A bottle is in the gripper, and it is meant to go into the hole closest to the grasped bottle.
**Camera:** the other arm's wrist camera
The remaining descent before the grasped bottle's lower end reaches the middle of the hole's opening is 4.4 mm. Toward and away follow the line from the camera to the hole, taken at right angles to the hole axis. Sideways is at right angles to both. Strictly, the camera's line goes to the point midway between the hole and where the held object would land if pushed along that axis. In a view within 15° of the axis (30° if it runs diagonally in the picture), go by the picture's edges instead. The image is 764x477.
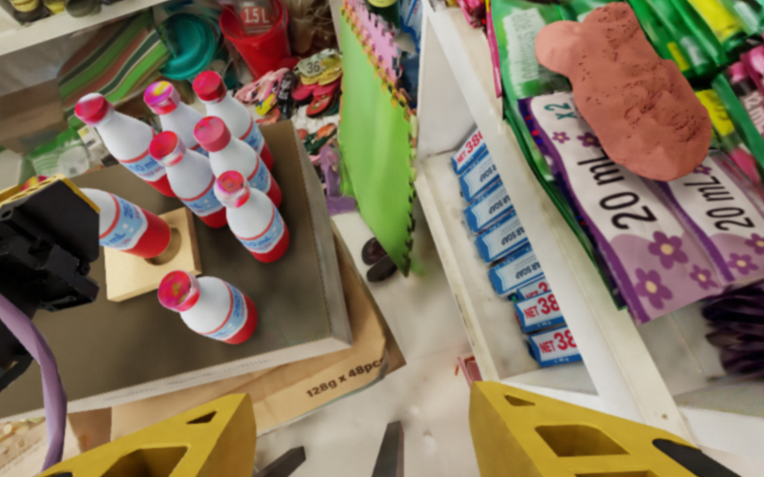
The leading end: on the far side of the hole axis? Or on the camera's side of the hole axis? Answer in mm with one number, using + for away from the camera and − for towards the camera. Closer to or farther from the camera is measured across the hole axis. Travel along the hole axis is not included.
+10.3
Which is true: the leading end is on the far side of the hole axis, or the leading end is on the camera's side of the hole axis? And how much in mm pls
10.3 mm to the far side
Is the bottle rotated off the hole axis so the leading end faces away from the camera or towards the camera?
away
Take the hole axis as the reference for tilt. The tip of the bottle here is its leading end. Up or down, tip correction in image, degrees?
Down 4°
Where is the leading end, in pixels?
(152, 237)
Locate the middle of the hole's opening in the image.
(161, 244)
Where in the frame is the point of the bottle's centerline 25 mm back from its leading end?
(137, 231)
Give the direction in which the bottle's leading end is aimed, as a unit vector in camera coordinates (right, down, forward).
[0.11, 0.27, 0.96]
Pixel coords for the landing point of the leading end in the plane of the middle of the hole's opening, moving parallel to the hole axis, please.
(155, 239)
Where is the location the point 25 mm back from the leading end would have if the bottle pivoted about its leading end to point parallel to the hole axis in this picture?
(137, 230)
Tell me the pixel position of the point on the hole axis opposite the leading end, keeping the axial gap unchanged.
(158, 243)
